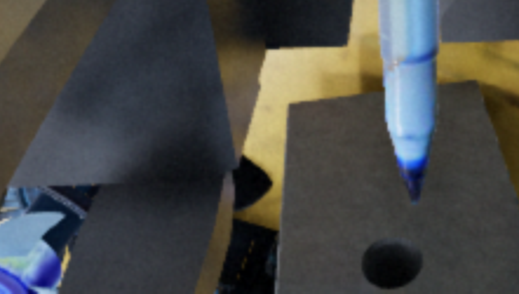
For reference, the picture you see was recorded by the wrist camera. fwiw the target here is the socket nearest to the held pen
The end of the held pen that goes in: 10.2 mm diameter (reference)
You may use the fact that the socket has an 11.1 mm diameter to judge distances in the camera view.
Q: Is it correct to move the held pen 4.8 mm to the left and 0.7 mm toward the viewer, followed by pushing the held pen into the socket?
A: No. Swing the held pen's back end 11.0° toward the viewer, pivoting on its leading end. Then make that move, and guide it straight in.
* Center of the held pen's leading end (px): [415, 204]
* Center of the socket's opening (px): [392, 261]
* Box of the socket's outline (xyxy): [361, 236, 422, 288]
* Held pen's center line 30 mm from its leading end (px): [409, 42]
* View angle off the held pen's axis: 56.4°
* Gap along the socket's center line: 12.0 mm
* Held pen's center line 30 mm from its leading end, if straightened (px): [407, 60]
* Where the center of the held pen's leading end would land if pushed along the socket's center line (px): [418, 255]
